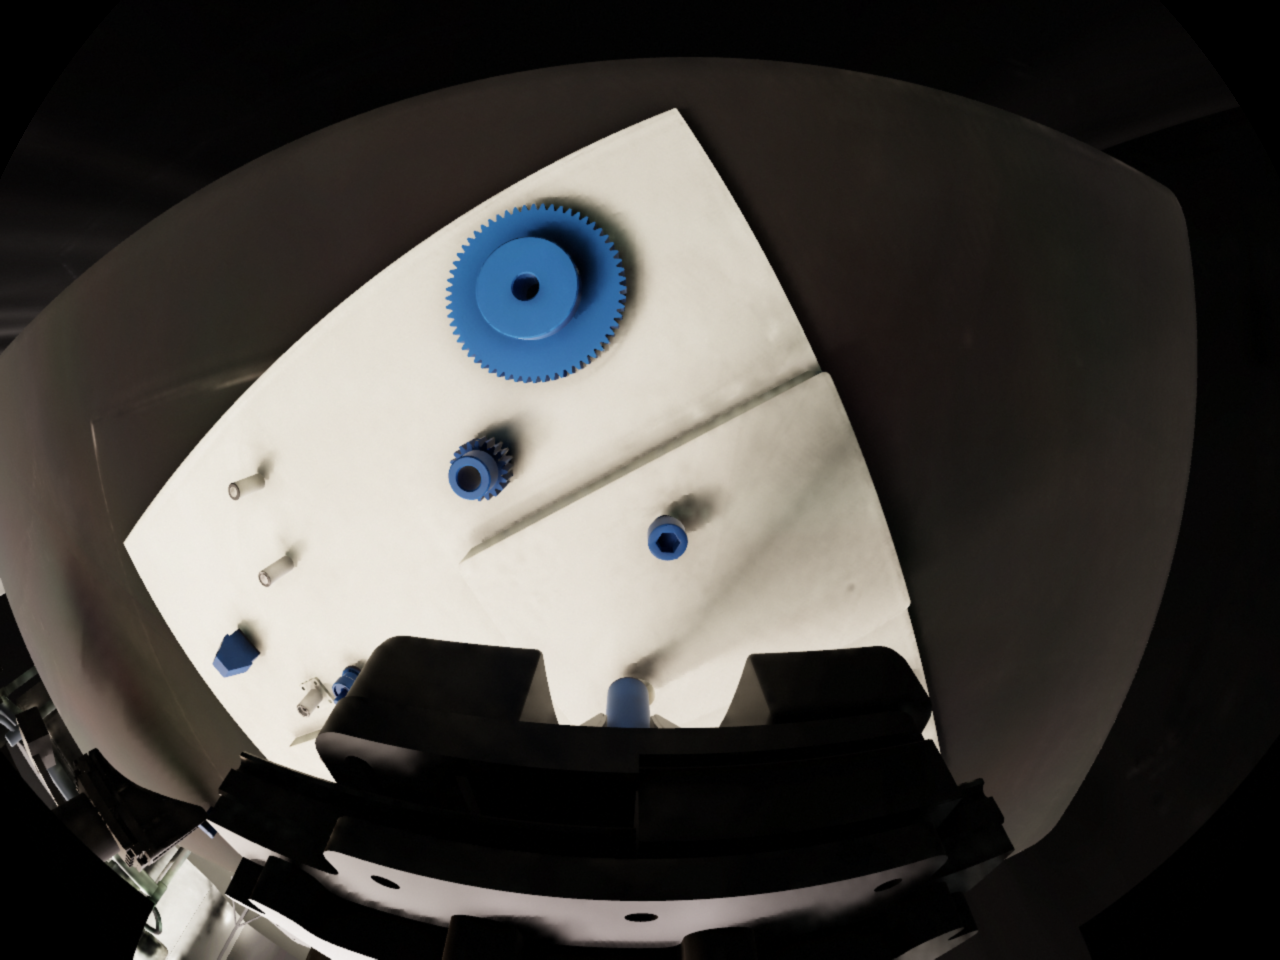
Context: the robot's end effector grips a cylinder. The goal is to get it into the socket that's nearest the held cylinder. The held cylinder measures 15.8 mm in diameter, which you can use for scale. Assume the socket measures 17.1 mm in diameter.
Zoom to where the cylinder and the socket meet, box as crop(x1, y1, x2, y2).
crop(540, 640, 670, 770)
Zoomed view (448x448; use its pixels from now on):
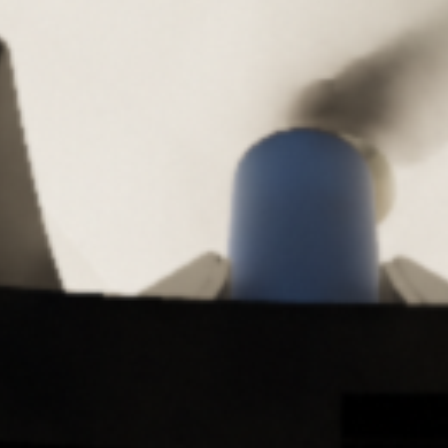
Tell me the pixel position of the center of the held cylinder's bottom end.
(303, 186)
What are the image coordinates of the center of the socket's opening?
(324, 190)
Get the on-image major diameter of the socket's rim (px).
146
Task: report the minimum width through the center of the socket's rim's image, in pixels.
110
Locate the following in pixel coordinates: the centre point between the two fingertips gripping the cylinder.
(297, 289)
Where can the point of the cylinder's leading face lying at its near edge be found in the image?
(302, 125)
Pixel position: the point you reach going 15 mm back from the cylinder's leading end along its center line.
(303, 255)
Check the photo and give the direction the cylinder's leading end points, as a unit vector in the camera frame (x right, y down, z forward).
[-0.02, -0.08, 1.00]
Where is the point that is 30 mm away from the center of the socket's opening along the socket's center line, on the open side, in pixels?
(326, 365)
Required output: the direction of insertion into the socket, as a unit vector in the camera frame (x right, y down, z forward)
[-0.02, -0.24, 0.97]
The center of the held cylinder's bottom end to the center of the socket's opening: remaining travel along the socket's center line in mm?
7 mm
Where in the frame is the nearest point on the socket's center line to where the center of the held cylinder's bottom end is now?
(324, 228)
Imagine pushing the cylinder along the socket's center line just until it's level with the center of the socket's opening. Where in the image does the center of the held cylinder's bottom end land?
(303, 148)
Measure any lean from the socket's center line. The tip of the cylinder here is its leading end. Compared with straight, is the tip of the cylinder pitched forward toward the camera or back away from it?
The tip is pitched back away from the camera.
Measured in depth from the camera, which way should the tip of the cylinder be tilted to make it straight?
Toward the camera
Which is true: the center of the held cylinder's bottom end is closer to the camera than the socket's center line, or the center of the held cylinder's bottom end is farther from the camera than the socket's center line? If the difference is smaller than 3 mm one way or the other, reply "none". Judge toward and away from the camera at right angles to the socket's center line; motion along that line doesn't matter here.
closer
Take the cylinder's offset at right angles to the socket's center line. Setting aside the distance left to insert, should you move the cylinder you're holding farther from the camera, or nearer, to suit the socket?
Farther
